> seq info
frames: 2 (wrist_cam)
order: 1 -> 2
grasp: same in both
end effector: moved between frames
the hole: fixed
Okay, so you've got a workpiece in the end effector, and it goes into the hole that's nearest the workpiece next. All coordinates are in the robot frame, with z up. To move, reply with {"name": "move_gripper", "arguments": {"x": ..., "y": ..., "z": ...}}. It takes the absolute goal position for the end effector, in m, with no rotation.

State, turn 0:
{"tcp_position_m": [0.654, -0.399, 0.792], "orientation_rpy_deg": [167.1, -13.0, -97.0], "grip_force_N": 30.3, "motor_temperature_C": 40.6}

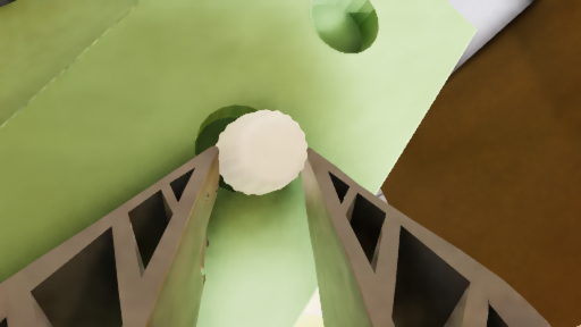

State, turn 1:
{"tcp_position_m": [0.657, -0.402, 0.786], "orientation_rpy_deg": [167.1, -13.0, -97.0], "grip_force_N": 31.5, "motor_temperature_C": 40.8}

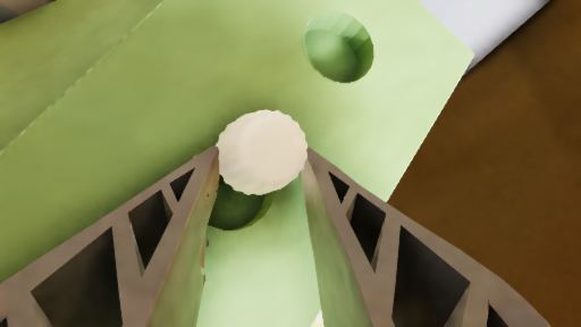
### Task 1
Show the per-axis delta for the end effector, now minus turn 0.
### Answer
[0.003, -0.003, -0.006]
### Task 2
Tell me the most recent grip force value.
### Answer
31.5 N
